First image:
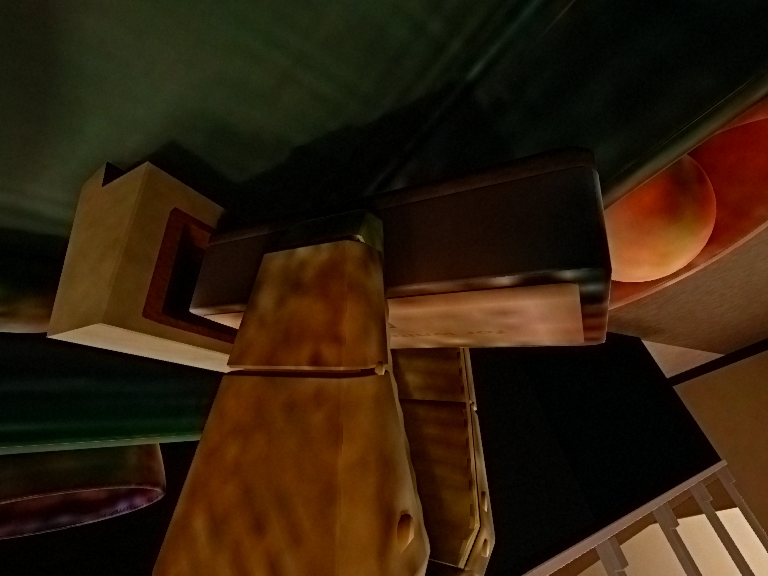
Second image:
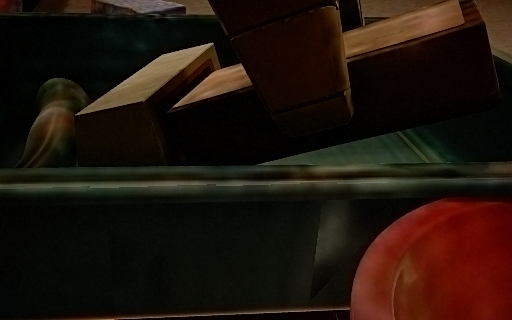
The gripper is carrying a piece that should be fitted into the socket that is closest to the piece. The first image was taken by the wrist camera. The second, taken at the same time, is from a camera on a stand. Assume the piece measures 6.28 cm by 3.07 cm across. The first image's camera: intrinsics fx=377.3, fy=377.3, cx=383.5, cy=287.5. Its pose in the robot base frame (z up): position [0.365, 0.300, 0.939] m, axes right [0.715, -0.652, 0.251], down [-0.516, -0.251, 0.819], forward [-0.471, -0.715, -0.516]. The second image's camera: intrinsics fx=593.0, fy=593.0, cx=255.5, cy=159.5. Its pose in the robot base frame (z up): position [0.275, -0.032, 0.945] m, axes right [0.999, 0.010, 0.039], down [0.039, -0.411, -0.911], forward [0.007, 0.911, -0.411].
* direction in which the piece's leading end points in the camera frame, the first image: [-0.89, 0.09, 0.45]
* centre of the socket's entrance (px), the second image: (199, 120)
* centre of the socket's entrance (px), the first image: (250, 297)

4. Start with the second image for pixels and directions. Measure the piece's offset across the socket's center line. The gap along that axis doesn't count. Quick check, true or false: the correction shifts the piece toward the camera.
False

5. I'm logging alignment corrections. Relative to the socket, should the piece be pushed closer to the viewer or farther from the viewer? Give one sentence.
It should be pushed farther from the viewer.
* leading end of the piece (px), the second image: (202, 121)
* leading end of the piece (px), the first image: (260, 299)
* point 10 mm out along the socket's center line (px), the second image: (219, 116)
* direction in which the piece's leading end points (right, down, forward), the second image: [-0.91, 0.22, 0.36]
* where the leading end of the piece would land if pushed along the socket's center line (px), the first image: (256, 300)
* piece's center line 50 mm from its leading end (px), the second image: (305, 93)
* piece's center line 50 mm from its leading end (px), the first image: (364, 288)
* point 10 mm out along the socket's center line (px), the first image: (268, 292)

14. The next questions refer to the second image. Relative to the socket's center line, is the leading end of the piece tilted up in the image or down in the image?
down

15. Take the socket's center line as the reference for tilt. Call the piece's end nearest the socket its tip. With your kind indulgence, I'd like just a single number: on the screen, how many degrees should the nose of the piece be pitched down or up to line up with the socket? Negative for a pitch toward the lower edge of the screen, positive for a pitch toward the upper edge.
+3.7°
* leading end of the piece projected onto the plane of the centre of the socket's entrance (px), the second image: (197, 122)

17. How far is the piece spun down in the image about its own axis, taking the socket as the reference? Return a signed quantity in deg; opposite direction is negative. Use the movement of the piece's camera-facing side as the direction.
-0.4

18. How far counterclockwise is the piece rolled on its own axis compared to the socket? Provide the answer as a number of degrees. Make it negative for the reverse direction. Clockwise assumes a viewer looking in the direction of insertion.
-0.4
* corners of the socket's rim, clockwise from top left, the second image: (161, 109), (209, 64), (229, 130), (188, 187)
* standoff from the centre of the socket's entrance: 0.24 cm
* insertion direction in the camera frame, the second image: [-0.94, 0.16, 0.30]

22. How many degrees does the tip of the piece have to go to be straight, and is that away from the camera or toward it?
3.4°, toward the camera

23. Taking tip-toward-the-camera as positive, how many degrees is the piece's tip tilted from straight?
-3.4 degrees

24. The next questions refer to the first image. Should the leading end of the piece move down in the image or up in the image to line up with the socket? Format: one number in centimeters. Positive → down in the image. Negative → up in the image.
-0.20

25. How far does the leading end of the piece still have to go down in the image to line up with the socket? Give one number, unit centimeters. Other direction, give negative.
-0.20

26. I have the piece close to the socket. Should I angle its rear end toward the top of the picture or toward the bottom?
Top

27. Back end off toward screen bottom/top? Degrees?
Toward screen bottom, 5.0°
